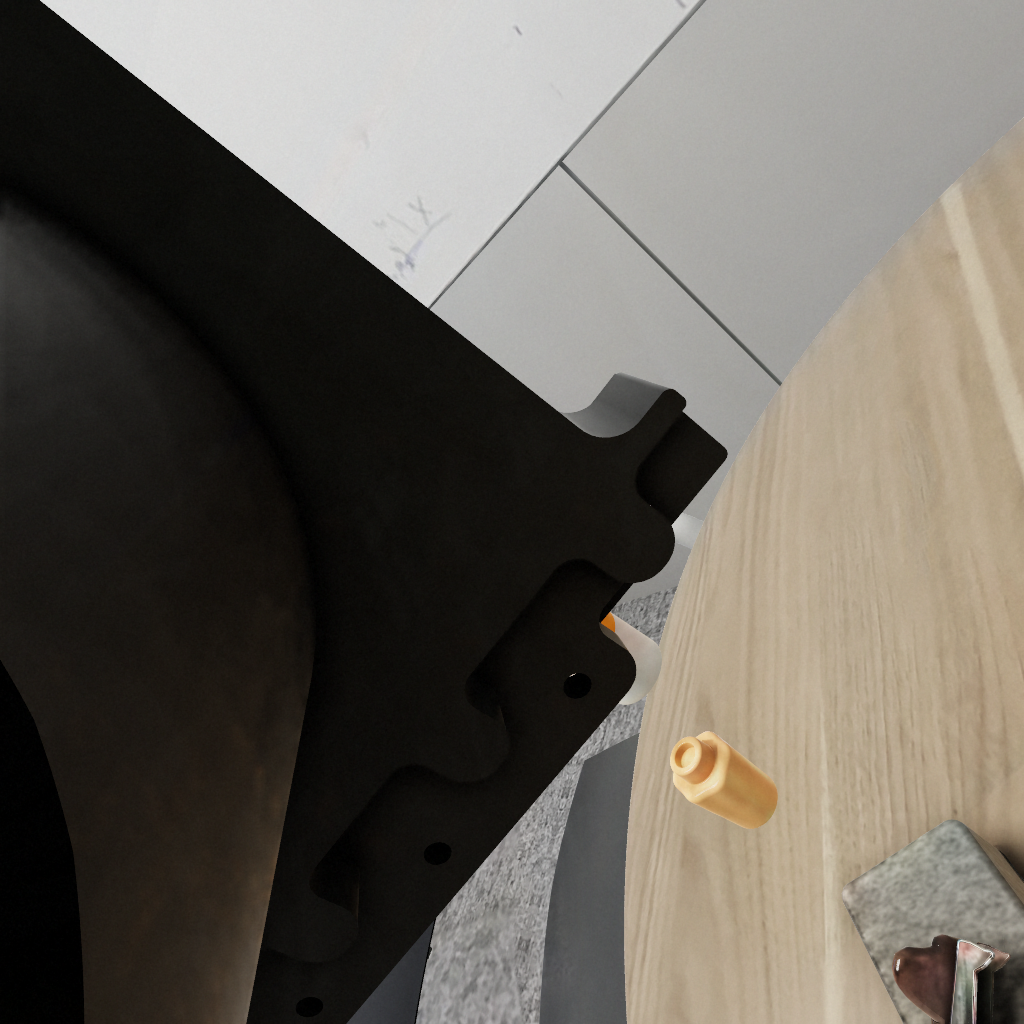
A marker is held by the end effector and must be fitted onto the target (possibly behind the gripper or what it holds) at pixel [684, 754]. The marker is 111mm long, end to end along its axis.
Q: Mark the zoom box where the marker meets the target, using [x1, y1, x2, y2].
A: [600, 590, 810, 800]
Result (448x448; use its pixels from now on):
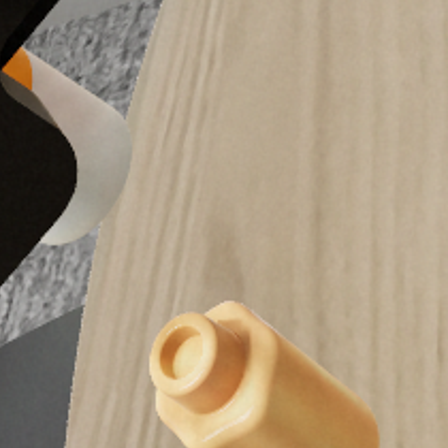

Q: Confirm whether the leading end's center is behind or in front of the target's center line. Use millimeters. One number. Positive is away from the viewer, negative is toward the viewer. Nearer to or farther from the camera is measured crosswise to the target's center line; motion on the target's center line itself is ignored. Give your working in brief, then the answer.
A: Leading end at (75, 173), target at (180, 351)
Gap along the axis ≈ 29.9 mm
Pushed straight on, it lands at (244, 291)
Its miss has a component of 24.3 px toward the viewer
Scale that way ≈ 5.87 px/mm
Offset = 24.3 / 5.87 = 4.1 mm
Final answer: -4.1

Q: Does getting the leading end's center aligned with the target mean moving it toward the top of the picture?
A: no

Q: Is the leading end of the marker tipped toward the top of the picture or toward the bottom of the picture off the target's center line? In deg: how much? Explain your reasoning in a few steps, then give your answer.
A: Leading end at (75, 173)
10 mm back along its center line: (14, 135)
If it were straight, that would be at (13, 131)
The difference has a component of 3.3 px toward the bottom of the picture
At about 8.87 px/mm, that's 3.3 / 8.87 = 0.4 mm
Its back end leans asin(0.4 / 10) = 2° that way, so its leading end points toward the top of the picture
Final answer: up, 2 deg

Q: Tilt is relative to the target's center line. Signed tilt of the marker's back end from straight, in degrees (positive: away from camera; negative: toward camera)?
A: -3°

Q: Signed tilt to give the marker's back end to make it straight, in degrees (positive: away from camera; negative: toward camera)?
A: +3°
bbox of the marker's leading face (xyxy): [20, 104, 133, 246]
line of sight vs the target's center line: 48 deg
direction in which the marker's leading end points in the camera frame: [0.75, 0.52, 0.40]
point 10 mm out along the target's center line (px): (125, 315)
